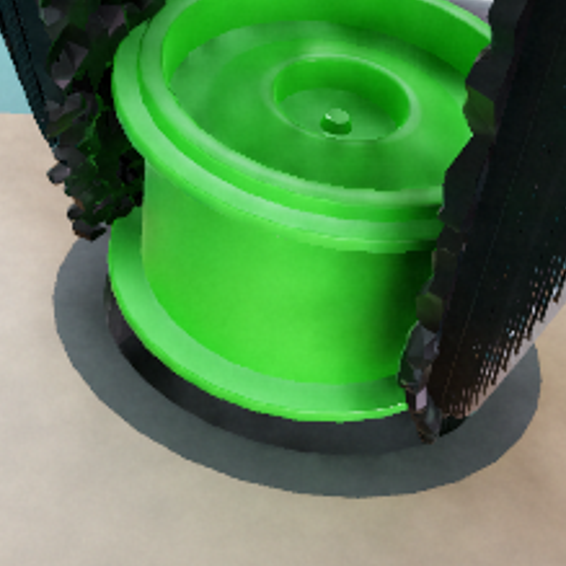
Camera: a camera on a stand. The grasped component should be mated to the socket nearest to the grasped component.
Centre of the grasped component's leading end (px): x=305, y=273
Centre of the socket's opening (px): x=304, y=310
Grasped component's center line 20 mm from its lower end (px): x=343, y=88
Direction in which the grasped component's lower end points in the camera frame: [-0.15, 0.74, 0.65]
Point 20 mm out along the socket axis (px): x=352, y=116
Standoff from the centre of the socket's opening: 4 mm
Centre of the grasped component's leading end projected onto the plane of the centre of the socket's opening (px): x=295, y=313
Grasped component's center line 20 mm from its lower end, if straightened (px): x=356, y=67
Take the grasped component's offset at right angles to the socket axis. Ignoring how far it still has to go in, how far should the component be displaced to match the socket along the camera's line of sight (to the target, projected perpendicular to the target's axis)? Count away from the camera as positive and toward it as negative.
+1 mm
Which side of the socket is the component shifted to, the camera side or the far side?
The camera side, 1 mm.
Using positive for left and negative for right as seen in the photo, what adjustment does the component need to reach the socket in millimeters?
-1 mm
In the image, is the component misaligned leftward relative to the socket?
Yes
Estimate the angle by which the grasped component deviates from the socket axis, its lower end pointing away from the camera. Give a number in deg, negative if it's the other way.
11
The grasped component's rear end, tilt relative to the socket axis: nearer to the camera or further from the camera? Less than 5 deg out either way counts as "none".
Nearer
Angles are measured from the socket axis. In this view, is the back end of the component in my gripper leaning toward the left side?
Yes
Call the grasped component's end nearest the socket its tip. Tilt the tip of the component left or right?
Left
